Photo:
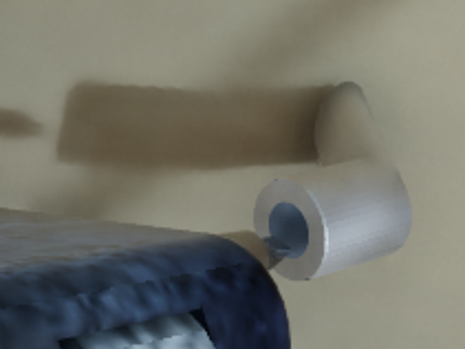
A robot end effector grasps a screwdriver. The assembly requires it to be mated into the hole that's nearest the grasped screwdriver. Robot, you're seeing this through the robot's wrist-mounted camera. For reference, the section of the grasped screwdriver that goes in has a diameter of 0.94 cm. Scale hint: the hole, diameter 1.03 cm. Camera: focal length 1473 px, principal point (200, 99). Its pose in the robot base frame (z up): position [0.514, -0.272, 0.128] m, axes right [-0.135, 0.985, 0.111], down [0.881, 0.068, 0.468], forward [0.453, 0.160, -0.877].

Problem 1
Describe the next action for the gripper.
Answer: Swing the screwdriver's back end 4° toward the bottom of the picture and 9° further from the camera, pivoting on its leading end. Move the screwdriver 3 mm toward the top of the picture and 1 mm further from the camera. Then push it straight in.

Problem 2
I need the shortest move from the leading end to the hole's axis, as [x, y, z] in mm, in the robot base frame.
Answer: [-1.8, -1.6, -2.8]

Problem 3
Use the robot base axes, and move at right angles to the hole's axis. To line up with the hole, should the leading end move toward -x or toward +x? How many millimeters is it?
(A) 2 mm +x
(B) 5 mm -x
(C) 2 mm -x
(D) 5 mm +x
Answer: C

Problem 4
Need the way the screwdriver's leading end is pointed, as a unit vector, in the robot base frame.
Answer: [0.21, 0.78, -0.59]

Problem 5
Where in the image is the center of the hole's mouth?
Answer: (288, 230)

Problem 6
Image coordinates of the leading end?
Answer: (289, 250)

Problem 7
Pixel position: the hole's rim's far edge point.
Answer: (270, 235)

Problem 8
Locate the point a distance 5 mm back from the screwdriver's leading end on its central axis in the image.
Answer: (271, 253)

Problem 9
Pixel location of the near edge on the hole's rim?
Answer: (307, 224)

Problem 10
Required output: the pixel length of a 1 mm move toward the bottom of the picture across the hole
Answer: 5.7

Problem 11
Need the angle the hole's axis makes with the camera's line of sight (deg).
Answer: 48

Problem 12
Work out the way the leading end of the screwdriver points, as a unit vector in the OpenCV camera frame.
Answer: [0.67, -0.03, 0.74]

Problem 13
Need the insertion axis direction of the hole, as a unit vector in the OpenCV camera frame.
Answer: [0.76, -0.14, 0.63]

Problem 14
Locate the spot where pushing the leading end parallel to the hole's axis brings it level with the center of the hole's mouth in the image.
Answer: (298, 247)
